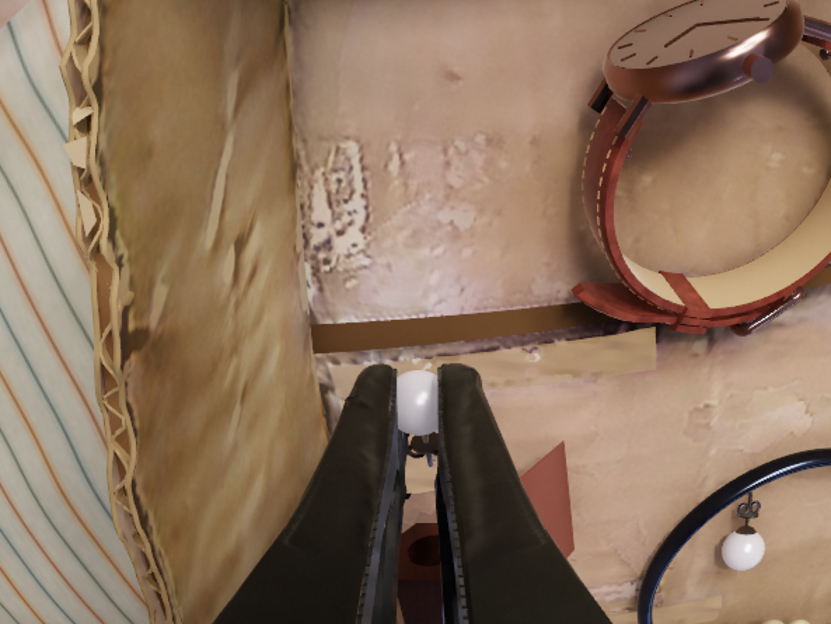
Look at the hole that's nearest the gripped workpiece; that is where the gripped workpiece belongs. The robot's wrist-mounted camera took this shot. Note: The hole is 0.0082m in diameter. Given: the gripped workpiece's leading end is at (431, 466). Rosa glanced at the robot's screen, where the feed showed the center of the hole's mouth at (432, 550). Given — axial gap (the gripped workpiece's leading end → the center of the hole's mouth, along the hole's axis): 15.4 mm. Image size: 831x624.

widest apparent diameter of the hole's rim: 51 px
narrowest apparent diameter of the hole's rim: 30 px
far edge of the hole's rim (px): (429, 535)
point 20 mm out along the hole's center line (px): (411, 449)
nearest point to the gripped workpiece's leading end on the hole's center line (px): (416, 473)
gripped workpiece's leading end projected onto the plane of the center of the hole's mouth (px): (445, 542)
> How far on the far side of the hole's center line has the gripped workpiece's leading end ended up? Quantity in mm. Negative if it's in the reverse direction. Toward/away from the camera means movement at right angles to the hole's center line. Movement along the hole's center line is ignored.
1.6
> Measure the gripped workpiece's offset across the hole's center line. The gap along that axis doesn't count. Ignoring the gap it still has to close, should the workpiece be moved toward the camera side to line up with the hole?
Yes
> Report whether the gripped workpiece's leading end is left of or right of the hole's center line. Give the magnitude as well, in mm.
right, 2.4 mm
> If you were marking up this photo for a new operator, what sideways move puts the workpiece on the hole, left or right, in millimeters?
Left, 2.4 mm
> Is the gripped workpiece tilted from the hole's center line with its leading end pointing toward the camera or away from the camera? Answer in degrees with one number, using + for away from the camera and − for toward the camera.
15
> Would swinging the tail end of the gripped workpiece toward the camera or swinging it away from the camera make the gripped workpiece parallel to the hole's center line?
away
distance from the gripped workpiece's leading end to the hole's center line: 2.9 mm
